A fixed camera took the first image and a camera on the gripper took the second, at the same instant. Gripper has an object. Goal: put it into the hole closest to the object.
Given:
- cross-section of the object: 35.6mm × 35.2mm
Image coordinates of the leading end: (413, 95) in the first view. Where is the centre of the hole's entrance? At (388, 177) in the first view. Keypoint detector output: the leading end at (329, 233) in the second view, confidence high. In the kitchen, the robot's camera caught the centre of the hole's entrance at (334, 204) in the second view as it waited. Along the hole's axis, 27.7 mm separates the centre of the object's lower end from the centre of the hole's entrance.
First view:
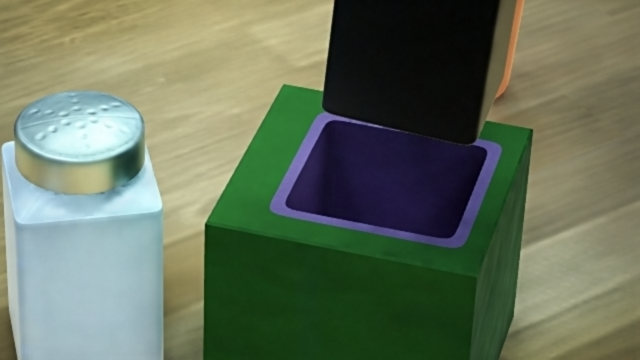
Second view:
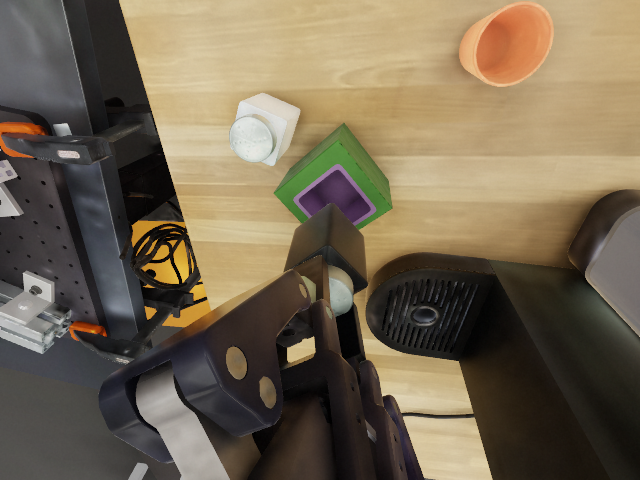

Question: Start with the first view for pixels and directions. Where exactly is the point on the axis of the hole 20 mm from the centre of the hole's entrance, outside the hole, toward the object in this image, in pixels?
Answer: (392, 105)

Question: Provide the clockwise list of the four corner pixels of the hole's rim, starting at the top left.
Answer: (328, 118), (490, 147), (452, 240), (281, 207)

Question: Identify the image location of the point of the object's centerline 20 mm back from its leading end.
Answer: (425, 18)

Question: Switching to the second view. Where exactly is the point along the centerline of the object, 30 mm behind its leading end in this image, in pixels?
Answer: (327, 259)

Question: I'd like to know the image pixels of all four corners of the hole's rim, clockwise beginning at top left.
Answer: (296, 200), (338, 167), (372, 209), (331, 237)

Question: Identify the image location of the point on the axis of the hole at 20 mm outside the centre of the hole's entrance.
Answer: (331, 217)

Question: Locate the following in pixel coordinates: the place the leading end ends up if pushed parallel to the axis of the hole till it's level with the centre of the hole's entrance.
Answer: (333, 214)

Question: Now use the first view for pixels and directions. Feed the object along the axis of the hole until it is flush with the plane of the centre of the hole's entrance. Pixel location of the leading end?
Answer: (406, 195)

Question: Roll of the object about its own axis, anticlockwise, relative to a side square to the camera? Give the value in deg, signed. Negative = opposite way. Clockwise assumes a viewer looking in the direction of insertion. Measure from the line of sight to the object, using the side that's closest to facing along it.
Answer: -9

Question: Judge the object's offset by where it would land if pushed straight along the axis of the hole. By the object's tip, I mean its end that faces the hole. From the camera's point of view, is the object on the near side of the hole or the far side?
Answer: The near side.

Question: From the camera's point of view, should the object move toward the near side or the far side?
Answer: Toward the far side.

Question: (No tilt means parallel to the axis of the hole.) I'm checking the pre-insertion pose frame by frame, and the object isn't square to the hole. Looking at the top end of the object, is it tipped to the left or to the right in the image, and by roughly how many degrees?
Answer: To the right, about 4°

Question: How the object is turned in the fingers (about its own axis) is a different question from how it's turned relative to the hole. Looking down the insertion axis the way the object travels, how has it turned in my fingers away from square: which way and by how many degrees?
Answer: Counterclockwise, 11 degrees

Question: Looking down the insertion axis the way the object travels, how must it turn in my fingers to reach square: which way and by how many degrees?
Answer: Clockwise, 11 degrees

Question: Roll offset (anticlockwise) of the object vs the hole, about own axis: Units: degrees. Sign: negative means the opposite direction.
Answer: 0

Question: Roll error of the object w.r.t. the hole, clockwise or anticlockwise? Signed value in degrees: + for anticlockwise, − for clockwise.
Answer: 0
